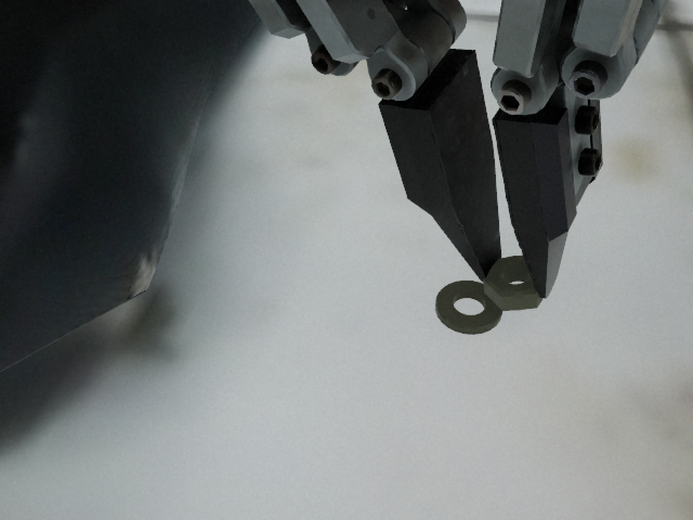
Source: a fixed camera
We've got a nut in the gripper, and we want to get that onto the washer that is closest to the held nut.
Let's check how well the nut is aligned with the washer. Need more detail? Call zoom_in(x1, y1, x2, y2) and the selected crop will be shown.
zoom_in(390, 200, 630, 440)
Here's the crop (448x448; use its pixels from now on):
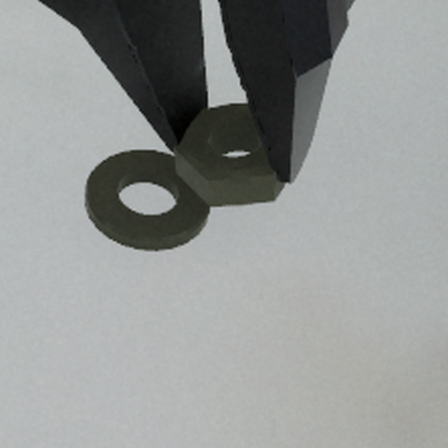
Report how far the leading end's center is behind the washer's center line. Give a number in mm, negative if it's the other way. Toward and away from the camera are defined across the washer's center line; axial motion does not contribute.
-0.4
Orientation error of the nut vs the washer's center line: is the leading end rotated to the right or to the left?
right
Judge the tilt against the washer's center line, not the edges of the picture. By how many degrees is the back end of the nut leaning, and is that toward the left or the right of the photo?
12°, toward the left.
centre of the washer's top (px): [148, 192]
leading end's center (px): [238, 171]
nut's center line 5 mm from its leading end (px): [235, 144]
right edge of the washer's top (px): [211, 203]
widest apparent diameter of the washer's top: 127 px
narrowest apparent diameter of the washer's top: 90 px
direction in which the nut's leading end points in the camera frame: [0.23, 0.75, 0.63]
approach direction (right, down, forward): [0.03, 0.72, 0.69]
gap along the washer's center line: 7.6 mm
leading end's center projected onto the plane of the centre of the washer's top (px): [230, 209]
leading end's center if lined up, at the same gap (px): [153, 154]
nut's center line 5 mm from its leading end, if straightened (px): [244, 145]
